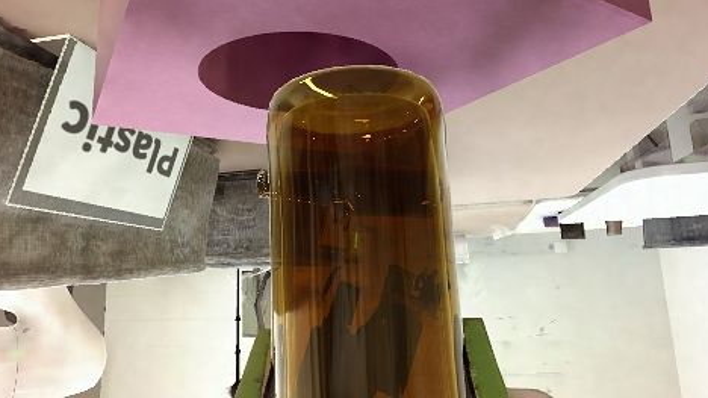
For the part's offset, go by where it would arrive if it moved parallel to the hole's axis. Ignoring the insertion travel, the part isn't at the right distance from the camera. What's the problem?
It's too far from the camera.
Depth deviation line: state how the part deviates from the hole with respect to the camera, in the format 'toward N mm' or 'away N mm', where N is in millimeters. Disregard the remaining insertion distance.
away 5 mm
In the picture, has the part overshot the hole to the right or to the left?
It has overshot to the right.
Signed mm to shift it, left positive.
16 mm
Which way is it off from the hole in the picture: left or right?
Right
